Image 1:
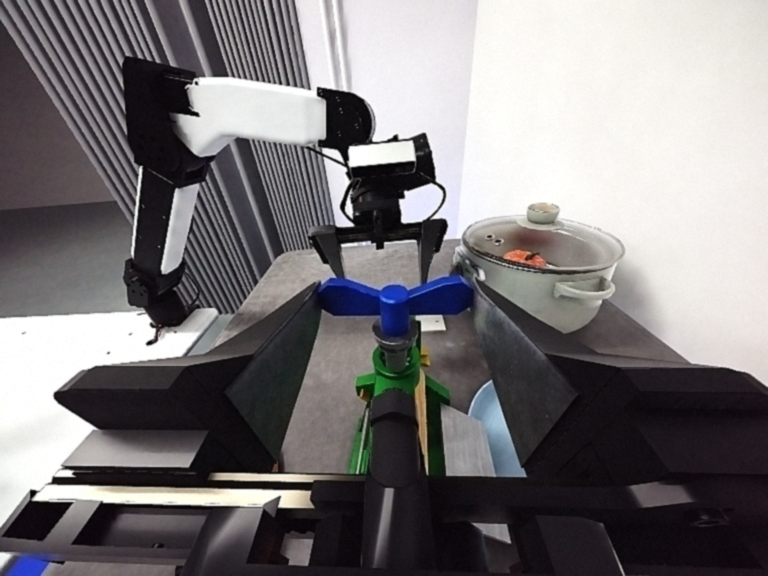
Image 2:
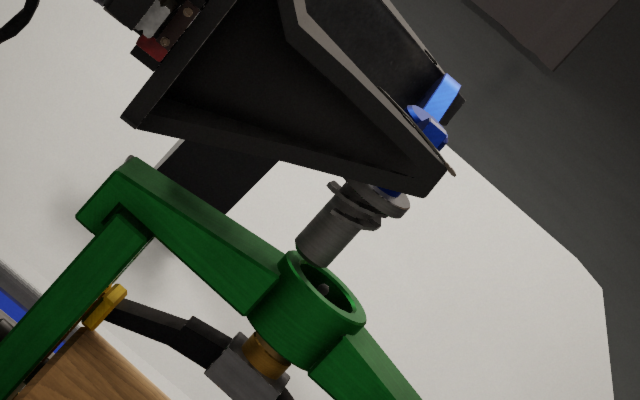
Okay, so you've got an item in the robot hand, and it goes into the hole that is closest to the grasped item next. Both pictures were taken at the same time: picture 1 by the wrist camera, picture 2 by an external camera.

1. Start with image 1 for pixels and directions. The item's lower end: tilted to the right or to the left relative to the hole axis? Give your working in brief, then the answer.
Lower end at (396, 365)
50 mm back along its center line: (394, 296)
If it were straight, that would be at (391, 295)
The difference has a component of 2.9 px to the right
At about 2.09 px/mm, that's 2.9 / 2.09 = 1.4 mm
Its rear end leans asin(1.4 / 50) = 2° that way, so its lower end points to the left
Answer: left

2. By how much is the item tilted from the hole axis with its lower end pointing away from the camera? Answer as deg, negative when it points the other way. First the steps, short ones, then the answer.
If it were straight, the item would be seen about 40° from end-on
It's seen about 39° from end-on
Its rear end leans 40 - 39 = 1° nearer to the camera, so its lower end points further from the camera
Answer: +1

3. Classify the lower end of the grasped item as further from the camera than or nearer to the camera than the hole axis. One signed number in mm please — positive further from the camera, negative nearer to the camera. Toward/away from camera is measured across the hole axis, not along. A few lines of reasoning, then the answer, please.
Image 1: lower end at (396, 365), hole at (395, 355)
Image 2: lower end at (307, 256), hole at (327, 286)
Let g be the gap along the axis, d the offset away from image 1's camera, and s the offset to the right in image 1
s ≈ -0.3 mm
In image 1 it looks -5.5 mm out along the axis: 0.67 g + 0.75 d = -5.5
In image 2 it looks 2.4 mm out along the axis: 0.96 g + 0.04 d - 0.27 s = 2.4
Solving: g = 2.8 mm, d = -9.9 mm
Answer: -9.9
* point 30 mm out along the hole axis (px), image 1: (393, 318)
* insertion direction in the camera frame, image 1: [0.07, 0.84, 0.54]
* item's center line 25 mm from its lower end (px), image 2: (365, 192)
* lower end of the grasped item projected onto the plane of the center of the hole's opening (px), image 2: (301, 263)
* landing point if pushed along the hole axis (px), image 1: (396, 368)

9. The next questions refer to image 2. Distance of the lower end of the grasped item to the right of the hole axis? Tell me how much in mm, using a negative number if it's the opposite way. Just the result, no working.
-9.9

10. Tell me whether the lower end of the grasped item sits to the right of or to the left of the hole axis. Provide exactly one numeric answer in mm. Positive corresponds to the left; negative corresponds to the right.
+9.9
